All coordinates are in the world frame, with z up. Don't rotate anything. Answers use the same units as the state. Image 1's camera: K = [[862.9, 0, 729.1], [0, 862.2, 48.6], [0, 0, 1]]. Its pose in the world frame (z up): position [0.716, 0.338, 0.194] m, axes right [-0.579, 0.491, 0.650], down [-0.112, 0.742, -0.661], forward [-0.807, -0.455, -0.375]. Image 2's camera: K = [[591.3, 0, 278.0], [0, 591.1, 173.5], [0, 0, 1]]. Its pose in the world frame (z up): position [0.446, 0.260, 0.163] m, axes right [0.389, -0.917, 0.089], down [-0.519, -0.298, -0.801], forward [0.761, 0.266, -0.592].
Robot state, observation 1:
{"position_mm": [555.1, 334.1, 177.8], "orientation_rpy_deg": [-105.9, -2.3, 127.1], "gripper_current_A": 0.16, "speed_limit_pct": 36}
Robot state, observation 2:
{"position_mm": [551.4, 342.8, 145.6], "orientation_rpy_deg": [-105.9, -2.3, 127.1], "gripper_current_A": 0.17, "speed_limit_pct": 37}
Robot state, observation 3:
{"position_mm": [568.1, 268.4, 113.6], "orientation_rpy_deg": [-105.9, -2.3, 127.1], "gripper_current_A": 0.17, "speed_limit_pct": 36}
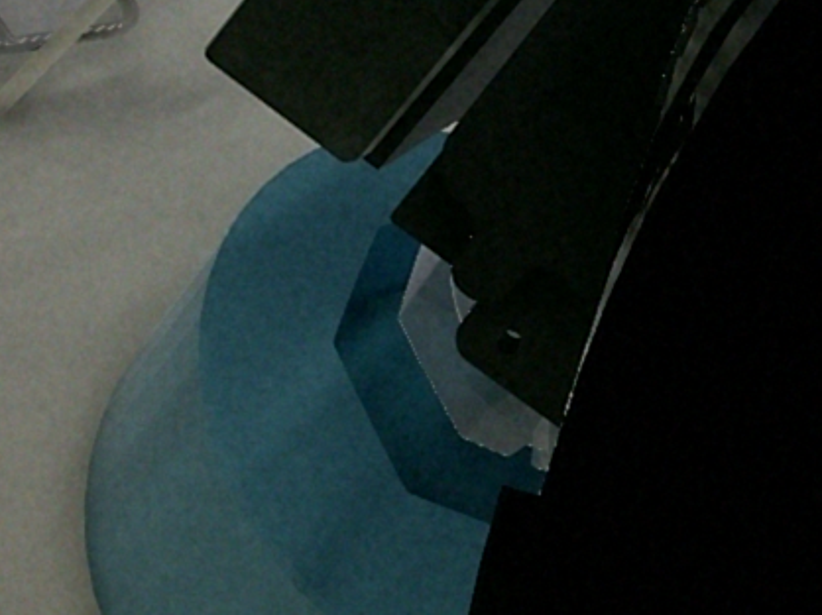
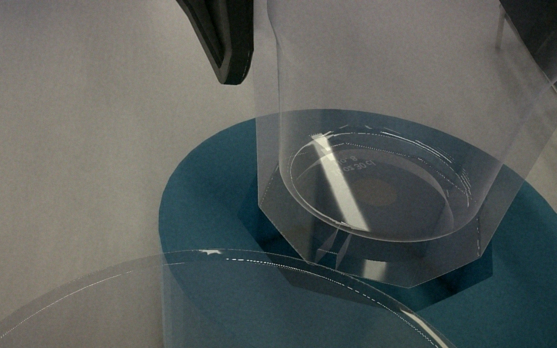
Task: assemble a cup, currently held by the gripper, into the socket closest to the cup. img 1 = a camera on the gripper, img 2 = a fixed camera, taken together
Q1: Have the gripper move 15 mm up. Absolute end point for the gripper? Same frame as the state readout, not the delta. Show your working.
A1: Now at [568.1, 268.4, 113.6]
Move by [0.0, 0.0, 15.0]
x: 568.1 + 0.0 = 568.1
y: 268.4 + 0.0 = 268.4
z: 113.6 + 15.0 = 128.6
Answer: [568.1, 268.4, 128.6]
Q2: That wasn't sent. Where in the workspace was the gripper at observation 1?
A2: [555.1, 334.1, 177.8]
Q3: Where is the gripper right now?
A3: [568.1, 268.4, 113.6]
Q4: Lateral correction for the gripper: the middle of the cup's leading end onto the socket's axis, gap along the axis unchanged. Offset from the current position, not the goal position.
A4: [3.9, 1.2, 0.0]
